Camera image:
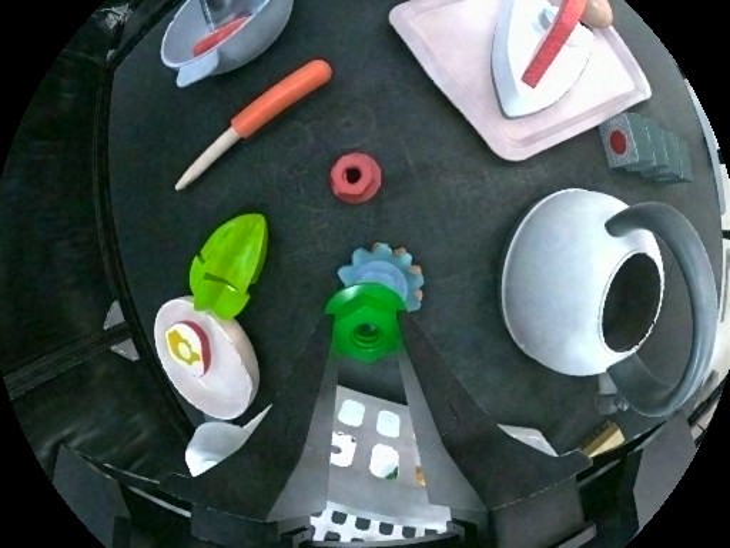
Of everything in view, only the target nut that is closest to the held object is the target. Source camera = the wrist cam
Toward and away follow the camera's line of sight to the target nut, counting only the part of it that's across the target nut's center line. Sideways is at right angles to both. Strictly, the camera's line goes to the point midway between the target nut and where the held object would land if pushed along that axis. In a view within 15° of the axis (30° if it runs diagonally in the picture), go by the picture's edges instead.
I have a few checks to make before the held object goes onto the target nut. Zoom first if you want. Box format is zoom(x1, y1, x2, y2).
zoom(290, 240, 440, 390)
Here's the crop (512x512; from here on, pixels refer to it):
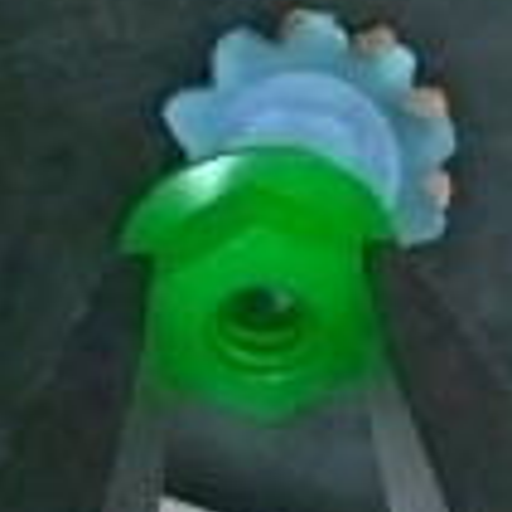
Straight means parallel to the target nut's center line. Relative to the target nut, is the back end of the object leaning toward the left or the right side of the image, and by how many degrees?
Toward the right side, 16 degrees
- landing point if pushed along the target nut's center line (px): [296, 188]
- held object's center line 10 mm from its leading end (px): [262, 321]
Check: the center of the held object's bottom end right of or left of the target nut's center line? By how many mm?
0.4 mm right
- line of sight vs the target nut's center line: 17 deg
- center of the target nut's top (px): [294, 185]
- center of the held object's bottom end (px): [259, 269]
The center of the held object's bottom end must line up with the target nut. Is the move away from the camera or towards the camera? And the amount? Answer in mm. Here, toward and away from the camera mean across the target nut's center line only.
0.4 mm towards
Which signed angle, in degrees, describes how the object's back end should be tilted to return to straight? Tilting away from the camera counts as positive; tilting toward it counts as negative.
-10°
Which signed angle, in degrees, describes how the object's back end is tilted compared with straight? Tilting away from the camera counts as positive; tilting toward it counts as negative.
+10°
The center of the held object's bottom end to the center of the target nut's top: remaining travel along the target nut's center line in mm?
Can't tell exactly at this size: about 25 to 40 mm. A closer look would help.
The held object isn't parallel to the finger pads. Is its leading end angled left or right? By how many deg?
0 deg
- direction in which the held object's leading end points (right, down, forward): [-0.03, -0.44, 0.90]
